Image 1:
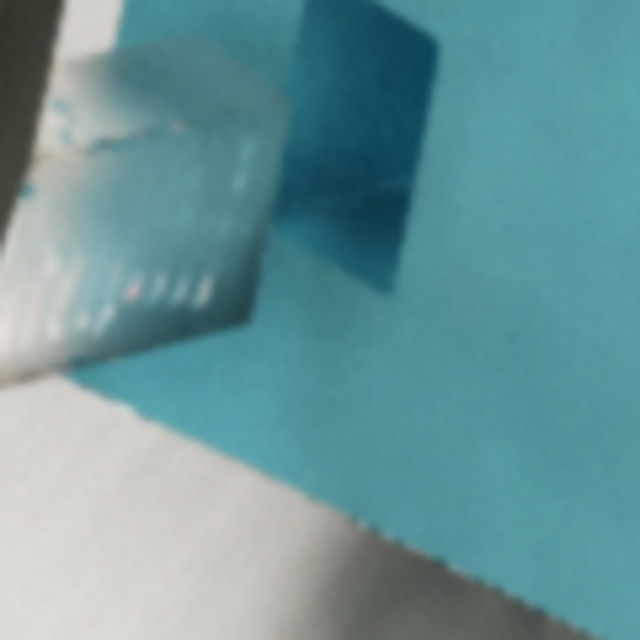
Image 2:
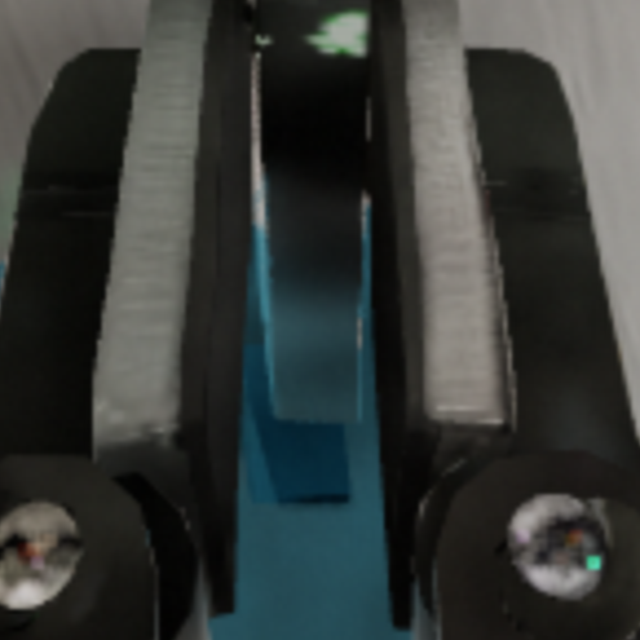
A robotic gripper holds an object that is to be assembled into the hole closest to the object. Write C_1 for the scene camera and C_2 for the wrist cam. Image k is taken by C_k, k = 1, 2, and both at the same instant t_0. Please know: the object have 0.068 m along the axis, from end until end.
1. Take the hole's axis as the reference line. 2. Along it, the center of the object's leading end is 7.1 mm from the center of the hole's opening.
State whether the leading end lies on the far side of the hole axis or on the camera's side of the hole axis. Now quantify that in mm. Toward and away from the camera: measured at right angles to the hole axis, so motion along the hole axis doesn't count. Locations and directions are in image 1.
3.7 mm to the far side
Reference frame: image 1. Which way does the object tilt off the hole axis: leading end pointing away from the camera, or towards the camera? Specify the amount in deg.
6° towards
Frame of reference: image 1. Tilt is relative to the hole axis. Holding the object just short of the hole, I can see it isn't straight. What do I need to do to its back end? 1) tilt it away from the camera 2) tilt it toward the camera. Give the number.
2
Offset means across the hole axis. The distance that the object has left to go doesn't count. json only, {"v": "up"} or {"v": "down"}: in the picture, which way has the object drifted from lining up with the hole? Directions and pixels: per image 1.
{"v": "down"}
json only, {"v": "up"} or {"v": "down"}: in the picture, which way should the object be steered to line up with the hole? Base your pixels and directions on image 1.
{"v": "up"}
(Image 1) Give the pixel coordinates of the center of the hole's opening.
(352,132)
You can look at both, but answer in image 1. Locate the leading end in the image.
(226,176)
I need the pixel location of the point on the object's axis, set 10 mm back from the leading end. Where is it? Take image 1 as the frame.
(99,202)
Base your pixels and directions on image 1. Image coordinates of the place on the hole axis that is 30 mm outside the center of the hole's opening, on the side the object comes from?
(9,208)
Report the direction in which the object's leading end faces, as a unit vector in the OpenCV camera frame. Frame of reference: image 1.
[0.65, -0.09, 0.75]
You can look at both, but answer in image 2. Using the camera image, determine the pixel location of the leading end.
(309,353)
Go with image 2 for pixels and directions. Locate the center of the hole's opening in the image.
(290,422)
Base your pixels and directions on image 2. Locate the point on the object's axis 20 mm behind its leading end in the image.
(306,229)
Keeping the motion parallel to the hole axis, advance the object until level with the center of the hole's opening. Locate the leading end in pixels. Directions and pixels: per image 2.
(316,389)
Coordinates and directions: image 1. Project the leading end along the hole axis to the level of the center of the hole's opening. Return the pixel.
(302,159)
